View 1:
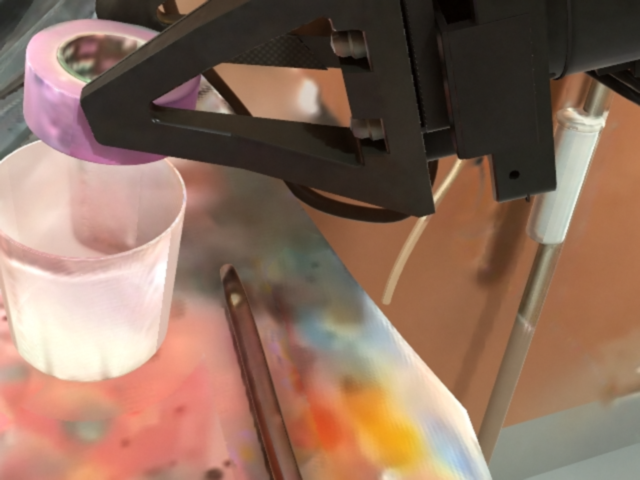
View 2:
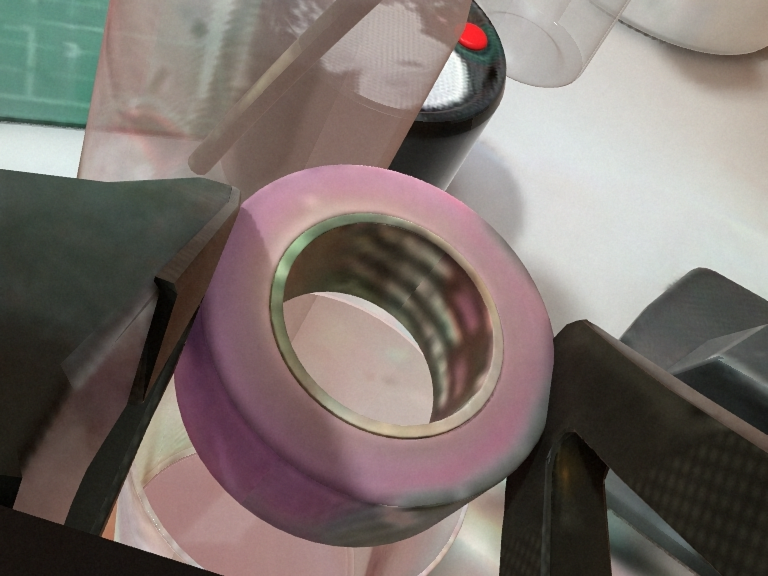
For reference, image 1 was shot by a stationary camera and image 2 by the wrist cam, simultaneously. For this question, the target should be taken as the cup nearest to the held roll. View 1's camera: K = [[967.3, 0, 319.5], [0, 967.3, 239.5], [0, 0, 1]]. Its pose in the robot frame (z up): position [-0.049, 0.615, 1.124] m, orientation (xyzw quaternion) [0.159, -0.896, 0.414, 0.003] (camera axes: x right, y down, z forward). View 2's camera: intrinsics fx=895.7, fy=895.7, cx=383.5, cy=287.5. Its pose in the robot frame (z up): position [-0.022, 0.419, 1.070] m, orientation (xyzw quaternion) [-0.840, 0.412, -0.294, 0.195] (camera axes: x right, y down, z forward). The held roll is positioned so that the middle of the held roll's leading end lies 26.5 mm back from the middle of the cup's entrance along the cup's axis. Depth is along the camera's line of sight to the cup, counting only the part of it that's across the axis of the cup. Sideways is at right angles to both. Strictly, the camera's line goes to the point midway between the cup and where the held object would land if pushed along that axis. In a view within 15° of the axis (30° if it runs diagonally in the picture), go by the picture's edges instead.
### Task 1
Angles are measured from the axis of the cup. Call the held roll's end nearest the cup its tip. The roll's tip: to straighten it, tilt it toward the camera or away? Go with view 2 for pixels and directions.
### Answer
Toward, by 5°.

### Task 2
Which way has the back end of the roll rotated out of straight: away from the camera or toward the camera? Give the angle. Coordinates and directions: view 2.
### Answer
Toward the camera, 5°

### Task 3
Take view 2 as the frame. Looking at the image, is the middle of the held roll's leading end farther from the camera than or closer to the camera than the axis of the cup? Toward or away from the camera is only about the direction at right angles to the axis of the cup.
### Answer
closer
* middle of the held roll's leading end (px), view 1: (109, 117)
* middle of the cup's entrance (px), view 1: (86, 191)
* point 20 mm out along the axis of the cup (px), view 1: (84, 132)
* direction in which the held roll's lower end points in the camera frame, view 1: [-0.23, 0.77, 0.60]
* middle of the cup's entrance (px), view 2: (309, 433)
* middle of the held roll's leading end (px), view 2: (342, 379)
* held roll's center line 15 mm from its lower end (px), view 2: (385, 326)
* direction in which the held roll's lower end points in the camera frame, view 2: [-0.36, 0.48, 0.80]
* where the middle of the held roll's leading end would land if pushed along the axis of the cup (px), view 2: (289, 466)
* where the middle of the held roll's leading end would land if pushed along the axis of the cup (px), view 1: (109, 197)

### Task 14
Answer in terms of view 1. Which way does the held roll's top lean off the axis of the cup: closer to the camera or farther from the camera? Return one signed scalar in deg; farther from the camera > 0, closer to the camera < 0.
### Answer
2

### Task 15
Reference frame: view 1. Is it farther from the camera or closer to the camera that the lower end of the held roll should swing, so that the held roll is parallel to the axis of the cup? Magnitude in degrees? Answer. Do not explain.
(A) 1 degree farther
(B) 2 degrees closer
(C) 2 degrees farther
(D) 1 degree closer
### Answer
C

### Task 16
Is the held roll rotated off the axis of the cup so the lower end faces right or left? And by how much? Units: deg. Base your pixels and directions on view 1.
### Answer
left, 6 degrees
